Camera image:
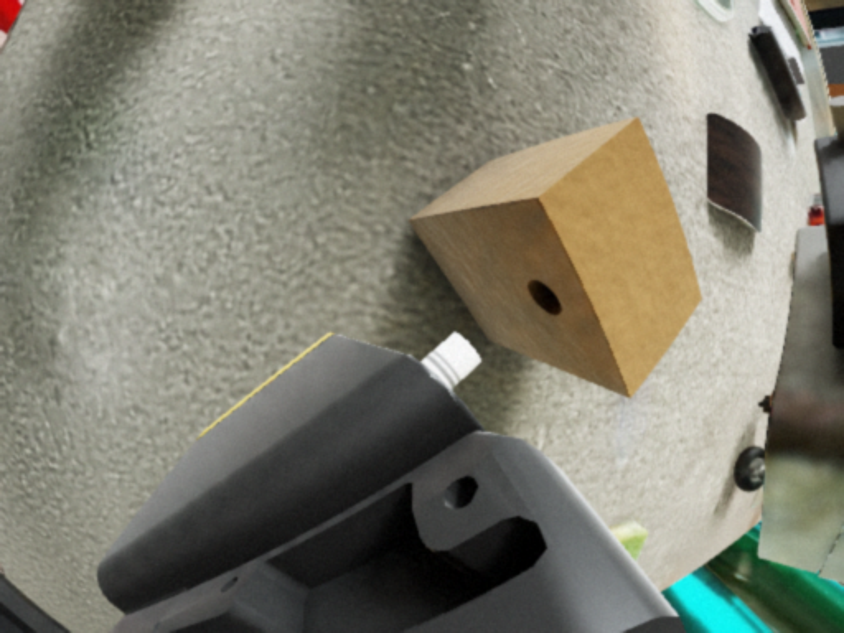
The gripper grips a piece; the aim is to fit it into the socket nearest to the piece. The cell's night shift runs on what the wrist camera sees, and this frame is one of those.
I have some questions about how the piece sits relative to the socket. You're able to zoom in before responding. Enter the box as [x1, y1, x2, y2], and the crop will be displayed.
[350, 220, 570, 440]
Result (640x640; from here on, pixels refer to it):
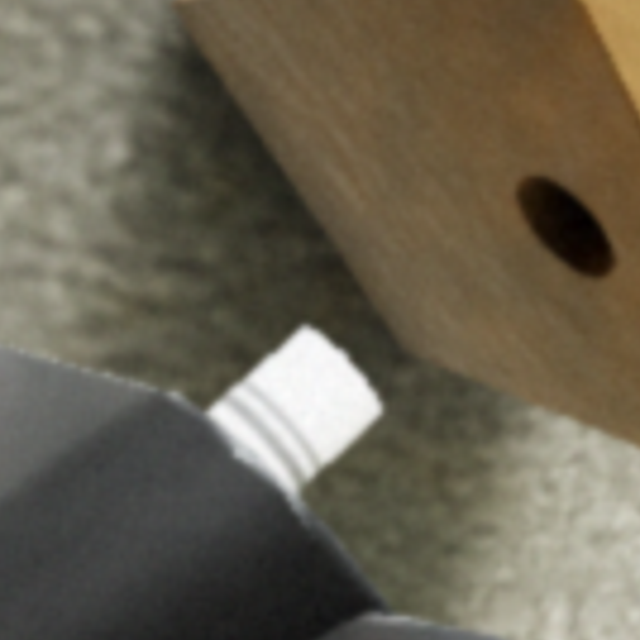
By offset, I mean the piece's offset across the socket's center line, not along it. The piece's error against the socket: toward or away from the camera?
Toward
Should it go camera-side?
No.
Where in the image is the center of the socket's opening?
[564, 227]
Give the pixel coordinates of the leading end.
[340, 372]
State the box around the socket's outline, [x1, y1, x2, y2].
[516, 175, 614, 278]
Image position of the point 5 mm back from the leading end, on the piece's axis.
[300, 408]
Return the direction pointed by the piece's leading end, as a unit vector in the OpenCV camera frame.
[0.75, -0.63, 0.19]
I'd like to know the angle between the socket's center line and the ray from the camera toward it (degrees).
63.9
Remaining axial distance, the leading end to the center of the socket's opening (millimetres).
30 mm
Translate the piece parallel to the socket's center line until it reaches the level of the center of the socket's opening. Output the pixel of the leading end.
[550, 177]
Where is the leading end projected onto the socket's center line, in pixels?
[364, 417]
